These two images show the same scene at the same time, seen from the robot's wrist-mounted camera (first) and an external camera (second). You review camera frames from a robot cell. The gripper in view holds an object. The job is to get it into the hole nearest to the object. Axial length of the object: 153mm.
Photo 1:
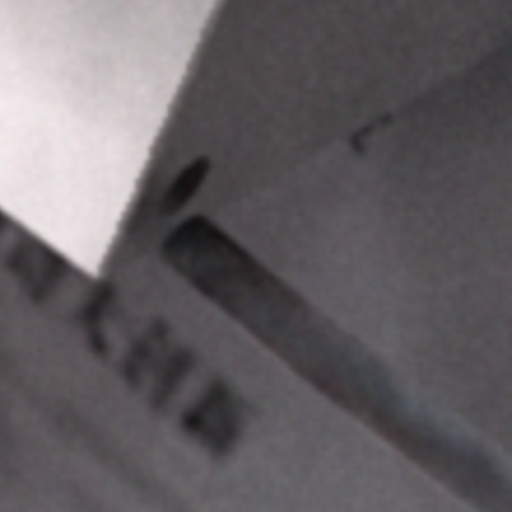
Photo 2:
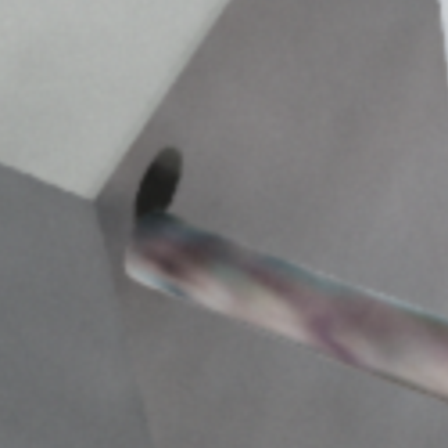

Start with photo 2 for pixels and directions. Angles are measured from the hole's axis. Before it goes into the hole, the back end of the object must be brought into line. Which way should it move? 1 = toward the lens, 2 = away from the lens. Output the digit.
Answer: 2

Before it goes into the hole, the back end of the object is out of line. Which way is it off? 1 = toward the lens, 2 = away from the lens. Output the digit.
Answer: 1

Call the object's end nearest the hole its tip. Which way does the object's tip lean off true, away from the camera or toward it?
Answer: Away

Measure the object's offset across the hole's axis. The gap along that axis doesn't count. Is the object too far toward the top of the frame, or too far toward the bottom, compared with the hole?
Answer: Too far toward the bottom

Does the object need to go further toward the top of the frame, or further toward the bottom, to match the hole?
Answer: Further toward the top

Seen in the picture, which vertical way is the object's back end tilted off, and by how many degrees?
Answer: Up, 2°

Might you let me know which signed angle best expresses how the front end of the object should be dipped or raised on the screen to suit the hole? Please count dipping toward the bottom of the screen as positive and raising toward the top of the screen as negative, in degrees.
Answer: -2°

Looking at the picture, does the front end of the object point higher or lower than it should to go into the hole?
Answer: lower

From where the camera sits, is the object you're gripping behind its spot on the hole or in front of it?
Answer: In front

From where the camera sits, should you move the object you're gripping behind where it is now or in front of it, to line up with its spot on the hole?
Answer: Behind

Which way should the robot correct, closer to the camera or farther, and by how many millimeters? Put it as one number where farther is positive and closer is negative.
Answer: +1.9 mm
